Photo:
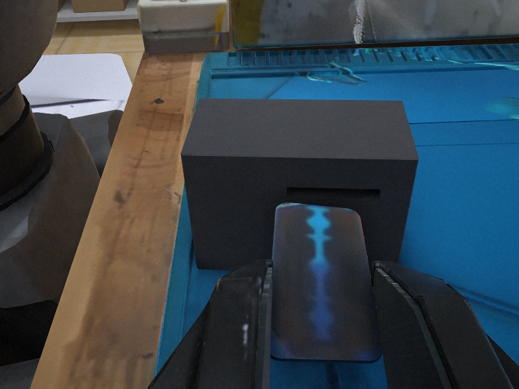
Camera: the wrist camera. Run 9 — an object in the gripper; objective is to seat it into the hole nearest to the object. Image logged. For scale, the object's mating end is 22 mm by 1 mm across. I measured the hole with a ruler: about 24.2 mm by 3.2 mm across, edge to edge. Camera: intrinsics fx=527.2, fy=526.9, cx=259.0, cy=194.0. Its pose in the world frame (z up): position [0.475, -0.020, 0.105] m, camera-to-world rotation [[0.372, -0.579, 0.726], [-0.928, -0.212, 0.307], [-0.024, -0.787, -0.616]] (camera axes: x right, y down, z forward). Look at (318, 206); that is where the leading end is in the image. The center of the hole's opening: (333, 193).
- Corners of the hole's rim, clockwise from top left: (286, 187), (381, 189), (380, 199), (286, 197)
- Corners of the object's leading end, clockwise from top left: (278, 200), (358, 209), (357, 211), (277, 203)
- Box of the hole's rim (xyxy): [286, 187, 381, 199]
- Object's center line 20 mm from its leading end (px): (320, 272)
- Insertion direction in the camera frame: [0.07, -0.62, 0.78]
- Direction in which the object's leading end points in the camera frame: [0.06, -0.70, 0.71]
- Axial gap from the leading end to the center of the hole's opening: 8 mm
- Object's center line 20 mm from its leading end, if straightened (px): (319, 265)
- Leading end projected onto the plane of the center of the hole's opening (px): (317, 185)
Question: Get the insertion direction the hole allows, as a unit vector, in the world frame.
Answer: [0.95, 0.30, 0.00]
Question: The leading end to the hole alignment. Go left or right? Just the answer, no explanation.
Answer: Right
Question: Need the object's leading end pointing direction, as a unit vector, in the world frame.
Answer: [0.94, 0.31, 0.12]
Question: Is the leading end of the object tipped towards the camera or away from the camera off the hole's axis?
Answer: Towards
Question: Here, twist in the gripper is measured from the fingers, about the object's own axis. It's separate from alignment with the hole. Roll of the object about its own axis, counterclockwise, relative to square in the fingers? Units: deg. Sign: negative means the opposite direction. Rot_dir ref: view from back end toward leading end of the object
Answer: -7
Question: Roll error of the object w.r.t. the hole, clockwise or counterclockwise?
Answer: Clockwise
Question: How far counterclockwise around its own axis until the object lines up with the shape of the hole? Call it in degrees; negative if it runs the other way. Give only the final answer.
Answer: 8
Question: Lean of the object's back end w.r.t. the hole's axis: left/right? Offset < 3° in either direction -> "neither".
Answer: neither
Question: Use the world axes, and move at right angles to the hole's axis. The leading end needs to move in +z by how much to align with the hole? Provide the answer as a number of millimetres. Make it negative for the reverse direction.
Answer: -3
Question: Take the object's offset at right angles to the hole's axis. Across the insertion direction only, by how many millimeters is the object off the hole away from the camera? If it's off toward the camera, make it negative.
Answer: -3 mm
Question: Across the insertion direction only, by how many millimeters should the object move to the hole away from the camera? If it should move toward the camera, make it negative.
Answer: +3 mm
